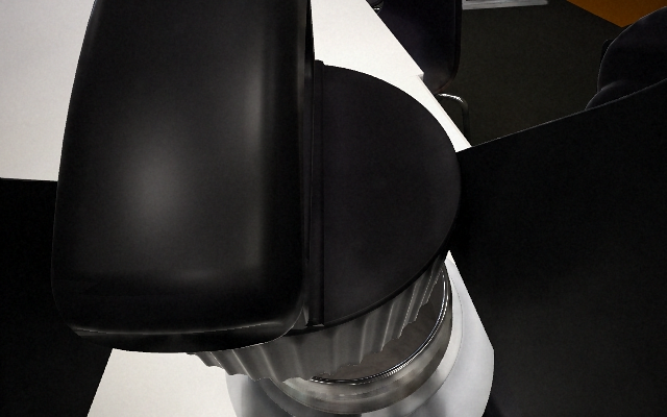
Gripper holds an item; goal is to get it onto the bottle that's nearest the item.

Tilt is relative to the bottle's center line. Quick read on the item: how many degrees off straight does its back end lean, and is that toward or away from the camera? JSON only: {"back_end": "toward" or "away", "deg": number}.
{"back_end": "toward", "deg": 3}

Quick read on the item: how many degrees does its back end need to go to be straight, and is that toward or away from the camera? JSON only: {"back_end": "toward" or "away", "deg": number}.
{"back_end": "away", "deg": 3}

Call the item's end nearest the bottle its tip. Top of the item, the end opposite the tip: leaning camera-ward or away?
Camera-ward

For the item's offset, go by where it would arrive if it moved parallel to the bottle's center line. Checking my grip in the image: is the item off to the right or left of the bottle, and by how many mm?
Left, 9.7 mm

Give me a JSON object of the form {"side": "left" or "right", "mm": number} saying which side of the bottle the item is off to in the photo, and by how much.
{"side": "left", "mm": 9.7}

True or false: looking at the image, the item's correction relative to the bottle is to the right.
True

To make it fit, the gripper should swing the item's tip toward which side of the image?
Right

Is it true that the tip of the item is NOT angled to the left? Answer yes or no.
no

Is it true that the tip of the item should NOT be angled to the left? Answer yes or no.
yes
